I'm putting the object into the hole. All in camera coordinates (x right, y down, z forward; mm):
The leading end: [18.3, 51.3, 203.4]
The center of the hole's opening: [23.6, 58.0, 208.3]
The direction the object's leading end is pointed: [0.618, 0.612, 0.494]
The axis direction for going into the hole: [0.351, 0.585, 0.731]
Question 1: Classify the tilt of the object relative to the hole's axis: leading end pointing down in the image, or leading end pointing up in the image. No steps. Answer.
down

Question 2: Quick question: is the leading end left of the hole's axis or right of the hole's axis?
left

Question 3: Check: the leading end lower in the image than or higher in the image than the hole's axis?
higher

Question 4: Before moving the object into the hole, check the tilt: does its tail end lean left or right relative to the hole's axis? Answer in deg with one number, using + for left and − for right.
+18
